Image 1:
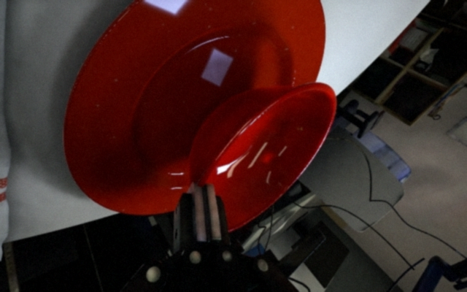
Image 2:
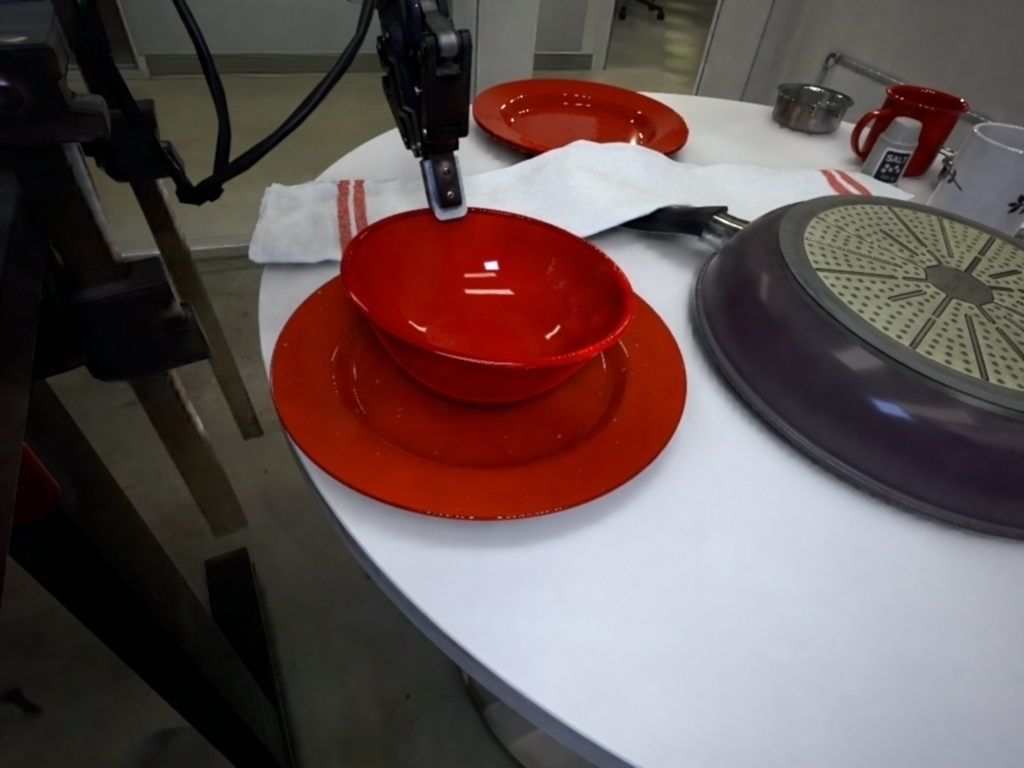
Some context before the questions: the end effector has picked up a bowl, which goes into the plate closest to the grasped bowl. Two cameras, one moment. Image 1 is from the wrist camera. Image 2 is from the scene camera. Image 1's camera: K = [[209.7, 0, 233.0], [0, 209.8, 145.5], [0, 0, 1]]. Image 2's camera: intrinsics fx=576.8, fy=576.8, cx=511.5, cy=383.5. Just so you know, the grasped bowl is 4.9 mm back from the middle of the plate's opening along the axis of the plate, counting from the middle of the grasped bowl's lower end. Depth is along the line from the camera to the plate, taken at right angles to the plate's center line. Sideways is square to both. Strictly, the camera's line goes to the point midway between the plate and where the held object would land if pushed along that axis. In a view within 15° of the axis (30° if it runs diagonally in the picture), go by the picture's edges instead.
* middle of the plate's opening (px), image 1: (226, 130)
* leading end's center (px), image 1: (233, 136)
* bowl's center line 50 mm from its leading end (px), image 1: (268, 167)
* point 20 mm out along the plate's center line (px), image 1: (238, 143)
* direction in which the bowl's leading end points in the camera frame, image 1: [-0.61, -0.59, 0.53]
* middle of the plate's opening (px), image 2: (482, 345)
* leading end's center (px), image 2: (479, 349)
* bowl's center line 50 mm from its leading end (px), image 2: (490, 280)
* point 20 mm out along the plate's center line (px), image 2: (483, 320)
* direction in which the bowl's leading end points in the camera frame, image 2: [-0.16, 0.75, 0.65]
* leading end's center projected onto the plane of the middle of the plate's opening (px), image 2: (479, 355)
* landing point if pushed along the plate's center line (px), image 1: (231, 133)

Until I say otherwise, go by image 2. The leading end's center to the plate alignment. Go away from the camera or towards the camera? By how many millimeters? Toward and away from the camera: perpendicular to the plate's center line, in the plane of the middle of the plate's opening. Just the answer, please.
away, 9.8 mm

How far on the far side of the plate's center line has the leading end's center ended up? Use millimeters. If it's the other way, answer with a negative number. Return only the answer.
-9.8

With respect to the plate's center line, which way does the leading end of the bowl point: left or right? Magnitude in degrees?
left, 4.8°

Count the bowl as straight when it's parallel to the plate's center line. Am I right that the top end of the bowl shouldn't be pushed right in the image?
Yes

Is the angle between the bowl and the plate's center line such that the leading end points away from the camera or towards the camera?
towards

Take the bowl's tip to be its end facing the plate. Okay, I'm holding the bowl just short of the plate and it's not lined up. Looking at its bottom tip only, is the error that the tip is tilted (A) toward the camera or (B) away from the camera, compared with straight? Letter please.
A

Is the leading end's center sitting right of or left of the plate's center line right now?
left

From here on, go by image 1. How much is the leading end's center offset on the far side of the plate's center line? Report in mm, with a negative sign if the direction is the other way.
9.9

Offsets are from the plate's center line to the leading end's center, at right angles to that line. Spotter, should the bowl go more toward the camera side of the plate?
Yes
